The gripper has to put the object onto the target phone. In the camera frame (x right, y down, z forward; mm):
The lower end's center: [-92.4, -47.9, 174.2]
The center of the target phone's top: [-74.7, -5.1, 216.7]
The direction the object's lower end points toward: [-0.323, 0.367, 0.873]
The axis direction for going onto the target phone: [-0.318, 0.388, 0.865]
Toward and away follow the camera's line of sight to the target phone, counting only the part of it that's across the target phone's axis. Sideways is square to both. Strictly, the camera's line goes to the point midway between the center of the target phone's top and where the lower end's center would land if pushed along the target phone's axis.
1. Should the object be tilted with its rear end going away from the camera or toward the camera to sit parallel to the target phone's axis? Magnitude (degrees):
Away, 1°
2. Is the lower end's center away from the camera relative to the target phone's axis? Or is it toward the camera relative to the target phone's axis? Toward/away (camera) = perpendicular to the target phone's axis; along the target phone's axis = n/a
Away
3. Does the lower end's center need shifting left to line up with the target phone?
No
